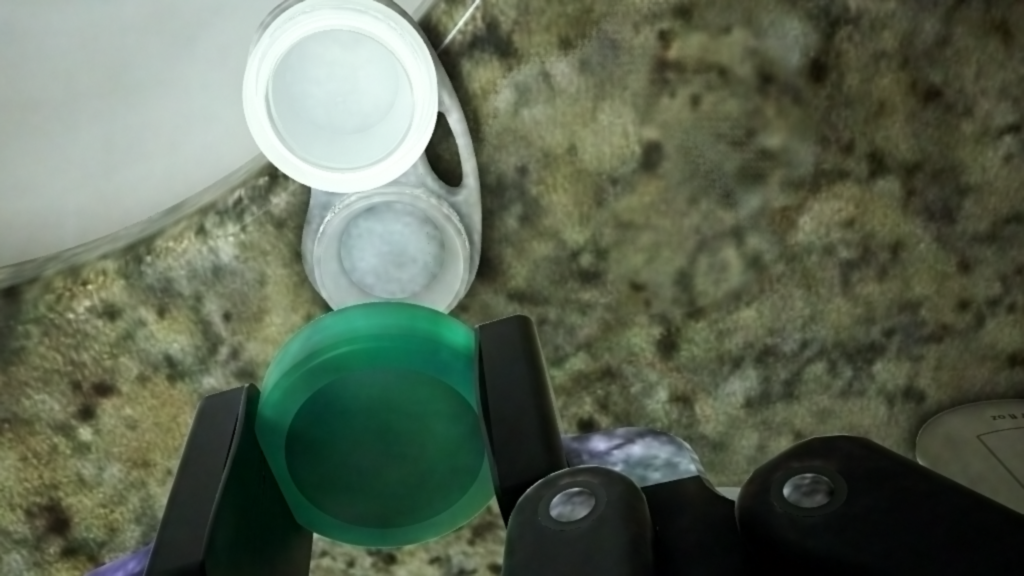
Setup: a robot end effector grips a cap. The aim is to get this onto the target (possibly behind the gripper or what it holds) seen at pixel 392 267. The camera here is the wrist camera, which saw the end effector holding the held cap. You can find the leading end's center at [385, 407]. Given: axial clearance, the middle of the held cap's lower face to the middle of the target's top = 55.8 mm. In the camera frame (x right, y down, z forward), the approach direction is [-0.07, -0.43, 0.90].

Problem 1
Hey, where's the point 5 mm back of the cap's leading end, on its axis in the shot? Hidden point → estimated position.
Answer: [385, 430]

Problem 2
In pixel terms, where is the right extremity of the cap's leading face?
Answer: [507, 410]

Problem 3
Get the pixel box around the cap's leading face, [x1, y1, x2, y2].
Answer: [259, 300, 507, 504]

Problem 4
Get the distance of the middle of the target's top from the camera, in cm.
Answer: 19.2 cm

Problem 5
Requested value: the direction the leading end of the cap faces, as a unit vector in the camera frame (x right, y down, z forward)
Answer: [-0.10, -0.48, 0.87]

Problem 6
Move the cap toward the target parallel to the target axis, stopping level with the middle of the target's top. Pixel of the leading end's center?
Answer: [395, 233]

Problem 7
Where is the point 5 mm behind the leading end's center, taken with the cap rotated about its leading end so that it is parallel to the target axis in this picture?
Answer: [384, 429]

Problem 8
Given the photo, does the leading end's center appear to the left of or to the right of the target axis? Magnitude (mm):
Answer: Right, 0.2 mm

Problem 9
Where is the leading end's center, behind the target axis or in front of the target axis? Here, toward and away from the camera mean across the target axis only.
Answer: In front

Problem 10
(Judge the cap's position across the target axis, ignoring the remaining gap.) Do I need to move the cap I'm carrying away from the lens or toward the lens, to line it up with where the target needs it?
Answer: I need to move it away from the lens.

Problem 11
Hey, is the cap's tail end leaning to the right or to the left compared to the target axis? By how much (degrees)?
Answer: Right, 2°

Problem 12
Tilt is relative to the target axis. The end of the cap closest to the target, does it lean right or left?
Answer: It leans left.

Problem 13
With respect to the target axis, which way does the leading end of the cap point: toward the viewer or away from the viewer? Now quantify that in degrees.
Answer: Toward, 3°

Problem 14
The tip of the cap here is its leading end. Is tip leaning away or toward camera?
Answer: toward
